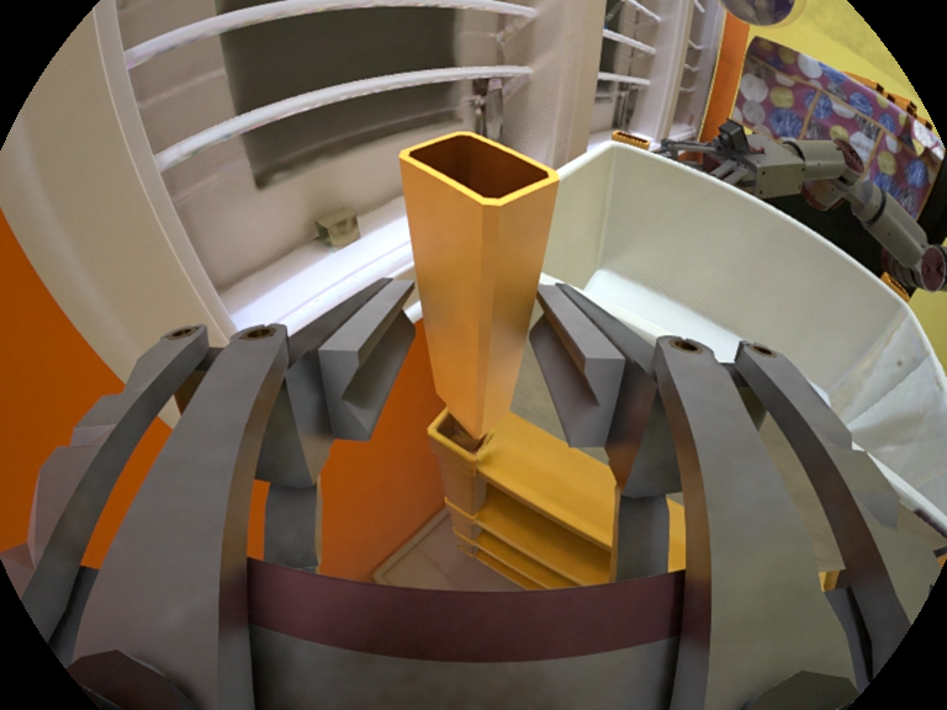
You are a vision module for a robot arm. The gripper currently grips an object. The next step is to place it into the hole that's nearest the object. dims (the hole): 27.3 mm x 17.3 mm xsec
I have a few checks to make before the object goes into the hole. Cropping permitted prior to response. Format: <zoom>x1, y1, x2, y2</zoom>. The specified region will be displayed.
<zoom>360, 240, 650, 530</zoom>
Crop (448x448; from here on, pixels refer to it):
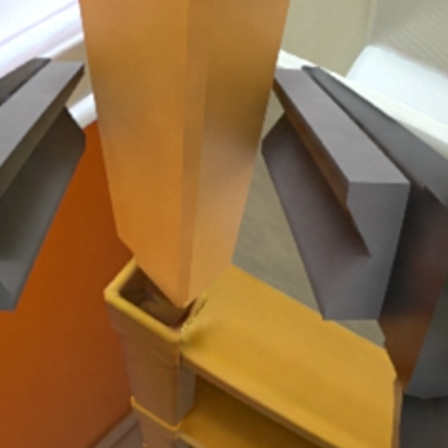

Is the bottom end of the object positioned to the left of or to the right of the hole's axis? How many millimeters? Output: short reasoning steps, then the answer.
Lower end at [173, 270], hole at [155, 296]
Gap along the axis ≈ 28.3 mm
Pushed straight in, it lands at [173, 305]
Its miss has a component of 17.2 px to the right
Scale that way ≈ 2.53 px/mm
Offset = 17.2 / 2.53 = 6.8 mm
Answer: Right, 6.8 mm

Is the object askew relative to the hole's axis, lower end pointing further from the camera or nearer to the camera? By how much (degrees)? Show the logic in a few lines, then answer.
Lower end at [173, 270]
50 mm back along its center line: [174, 198]
If it were straight, that would be at [173, 179]
The difference has a component of 17.9 px nearer to the camera
At about 2.89 px/mm, that's 17.9 / 2.89 = 6.2 mm
Its top leans asin(6.2 / 50) = 7° that way, so its lower end points further from the camera
Answer: Further, 7 deg

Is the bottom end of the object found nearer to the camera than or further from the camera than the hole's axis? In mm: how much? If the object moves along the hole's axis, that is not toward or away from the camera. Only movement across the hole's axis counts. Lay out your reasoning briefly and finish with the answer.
Lower end at [173, 270], hole at [155, 296]
Gap along the axis ≈ 28.3 mm
Pushed straight in, it lands at [173, 305]
Its miss has a component of 9.9 px nearer to the camera
Scale that way ≈ 2.25 px/mm
Offset = 9.9 / 2.25 = 4.4 mm
Answer: Nearer, 4.4 mm

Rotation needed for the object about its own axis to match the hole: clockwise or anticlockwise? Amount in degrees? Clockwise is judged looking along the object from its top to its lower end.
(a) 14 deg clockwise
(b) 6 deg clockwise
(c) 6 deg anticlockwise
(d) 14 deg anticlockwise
d

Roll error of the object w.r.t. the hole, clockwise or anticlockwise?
Clockwise
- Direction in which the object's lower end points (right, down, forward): [-0.01, 0.53, 0.85]
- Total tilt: 7 deg
